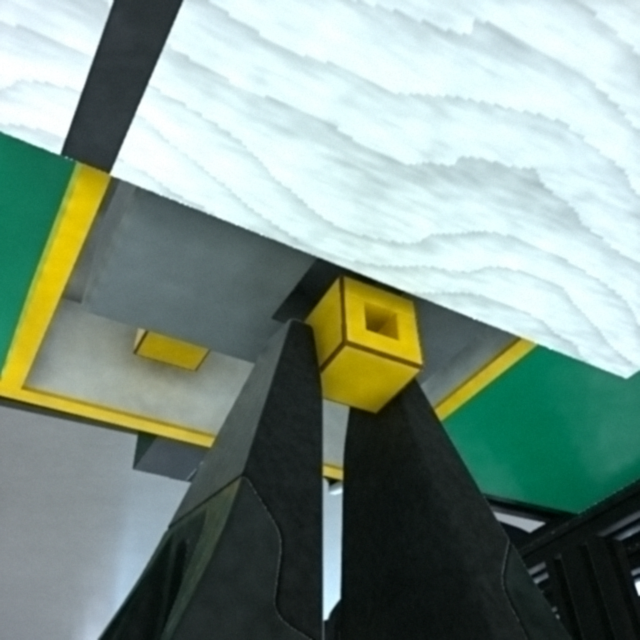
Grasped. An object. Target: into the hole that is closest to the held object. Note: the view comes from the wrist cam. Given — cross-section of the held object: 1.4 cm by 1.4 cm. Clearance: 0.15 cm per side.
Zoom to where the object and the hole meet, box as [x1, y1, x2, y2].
[190, 140, 510, 460]
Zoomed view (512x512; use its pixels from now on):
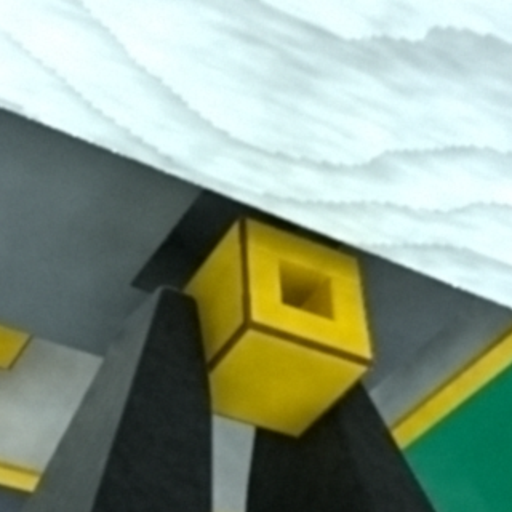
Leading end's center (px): (267, 276)
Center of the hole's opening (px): (234, 263)
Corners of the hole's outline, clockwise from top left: (205, 185), (345, 240), (259, 330), (128, 285)
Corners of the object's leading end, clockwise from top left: (240, 211), (361, 256), (290, 333), (176, 296)
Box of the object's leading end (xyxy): [176, 211, 361, 333]
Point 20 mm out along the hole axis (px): (246, 418)
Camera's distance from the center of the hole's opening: 11.7 cm
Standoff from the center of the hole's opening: 3.8 mm
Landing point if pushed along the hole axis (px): (264, 249)
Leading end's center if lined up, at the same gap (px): (236, 290)
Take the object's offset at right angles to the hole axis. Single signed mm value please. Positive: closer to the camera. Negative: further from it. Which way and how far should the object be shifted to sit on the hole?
-1.8
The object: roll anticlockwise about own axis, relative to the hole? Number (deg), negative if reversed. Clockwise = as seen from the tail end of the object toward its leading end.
2
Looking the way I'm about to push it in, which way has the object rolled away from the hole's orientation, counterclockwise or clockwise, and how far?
Counterclockwise, 2°.
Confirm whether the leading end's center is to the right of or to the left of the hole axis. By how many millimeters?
3.3 mm right
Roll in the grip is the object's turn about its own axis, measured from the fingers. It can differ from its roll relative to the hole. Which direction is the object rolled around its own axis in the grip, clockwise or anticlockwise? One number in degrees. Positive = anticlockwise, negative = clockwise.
2
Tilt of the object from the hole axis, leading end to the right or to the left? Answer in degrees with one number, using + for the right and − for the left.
1
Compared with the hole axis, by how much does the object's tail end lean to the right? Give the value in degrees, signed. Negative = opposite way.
-1
